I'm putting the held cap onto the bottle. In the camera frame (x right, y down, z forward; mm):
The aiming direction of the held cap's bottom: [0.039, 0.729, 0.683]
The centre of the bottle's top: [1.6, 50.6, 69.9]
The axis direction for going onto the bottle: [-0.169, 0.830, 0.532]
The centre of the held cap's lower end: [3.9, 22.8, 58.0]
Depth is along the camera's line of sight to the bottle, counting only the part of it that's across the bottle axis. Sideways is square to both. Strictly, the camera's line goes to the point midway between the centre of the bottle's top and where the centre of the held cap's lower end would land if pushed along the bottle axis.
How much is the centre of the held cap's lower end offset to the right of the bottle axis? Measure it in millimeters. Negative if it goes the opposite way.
-4
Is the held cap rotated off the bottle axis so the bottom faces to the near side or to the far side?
far side
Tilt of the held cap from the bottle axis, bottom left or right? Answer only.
right
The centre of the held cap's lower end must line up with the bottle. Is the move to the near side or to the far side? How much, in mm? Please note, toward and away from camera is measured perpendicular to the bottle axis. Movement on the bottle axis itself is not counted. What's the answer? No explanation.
4 mm to the near side
